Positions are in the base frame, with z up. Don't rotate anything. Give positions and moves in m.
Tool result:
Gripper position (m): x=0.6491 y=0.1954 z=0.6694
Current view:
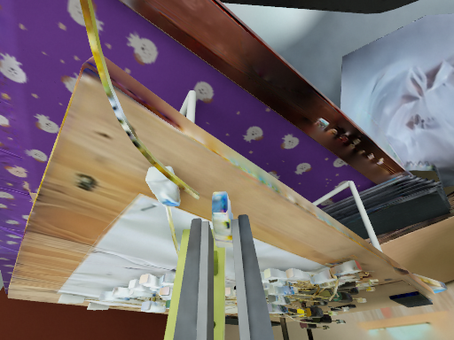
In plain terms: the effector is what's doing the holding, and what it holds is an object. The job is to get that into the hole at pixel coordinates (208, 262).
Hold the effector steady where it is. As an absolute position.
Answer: x=0.6491 y=0.1954 z=0.6694
